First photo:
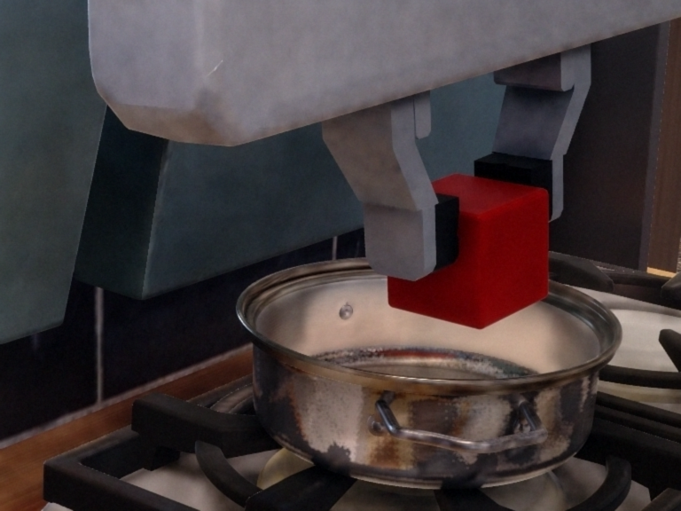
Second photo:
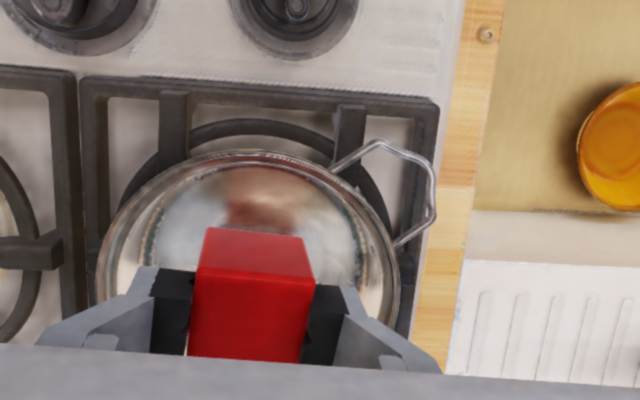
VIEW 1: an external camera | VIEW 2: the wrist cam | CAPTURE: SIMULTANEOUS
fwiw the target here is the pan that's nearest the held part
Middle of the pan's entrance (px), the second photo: (251, 299)
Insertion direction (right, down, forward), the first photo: [-0.06, 0.96, 0.28]
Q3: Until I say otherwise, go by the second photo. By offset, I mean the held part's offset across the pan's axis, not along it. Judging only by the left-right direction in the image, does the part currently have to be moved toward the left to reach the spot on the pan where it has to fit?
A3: No
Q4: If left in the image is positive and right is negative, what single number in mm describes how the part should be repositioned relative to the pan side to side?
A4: -2.0 mm
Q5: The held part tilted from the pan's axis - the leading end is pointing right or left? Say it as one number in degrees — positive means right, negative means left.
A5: -5.1
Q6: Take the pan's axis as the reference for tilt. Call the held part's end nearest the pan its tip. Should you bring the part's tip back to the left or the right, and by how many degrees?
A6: The right, 5.1°
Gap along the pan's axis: 0.0047 m
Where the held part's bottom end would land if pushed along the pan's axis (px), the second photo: (250, 268)
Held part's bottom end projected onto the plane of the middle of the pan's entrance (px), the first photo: (466, 320)
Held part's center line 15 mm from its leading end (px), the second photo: (249, 299)
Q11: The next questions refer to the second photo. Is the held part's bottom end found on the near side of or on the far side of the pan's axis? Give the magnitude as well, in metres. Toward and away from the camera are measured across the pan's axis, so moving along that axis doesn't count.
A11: Near side, 0.0108 m
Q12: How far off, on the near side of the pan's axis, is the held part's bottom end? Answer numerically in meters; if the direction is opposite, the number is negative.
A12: 0.0108
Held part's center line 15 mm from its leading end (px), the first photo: (467, 246)
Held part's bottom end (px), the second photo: (249, 274)
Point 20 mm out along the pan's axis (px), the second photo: (246, 331)
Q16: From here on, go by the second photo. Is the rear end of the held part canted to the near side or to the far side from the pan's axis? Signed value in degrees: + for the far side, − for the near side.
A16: 2.8
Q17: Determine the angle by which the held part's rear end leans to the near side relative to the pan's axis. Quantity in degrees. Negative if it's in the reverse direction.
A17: -2.8
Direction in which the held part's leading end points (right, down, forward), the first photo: [0.04, 0.95, 0.31]
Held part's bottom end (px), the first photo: (468, 303)
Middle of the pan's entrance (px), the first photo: (428, 311)
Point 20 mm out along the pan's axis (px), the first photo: (434, 236)
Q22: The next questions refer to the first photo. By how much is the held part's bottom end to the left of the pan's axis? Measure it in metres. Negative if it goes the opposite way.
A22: -0.0099
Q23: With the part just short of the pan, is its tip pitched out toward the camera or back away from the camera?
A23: Back away from the camera
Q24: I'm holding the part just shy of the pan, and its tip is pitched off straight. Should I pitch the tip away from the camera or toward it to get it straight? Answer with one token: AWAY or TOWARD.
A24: TOWARD
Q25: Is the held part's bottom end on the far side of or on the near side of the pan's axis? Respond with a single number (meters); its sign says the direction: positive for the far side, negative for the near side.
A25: -0.0048
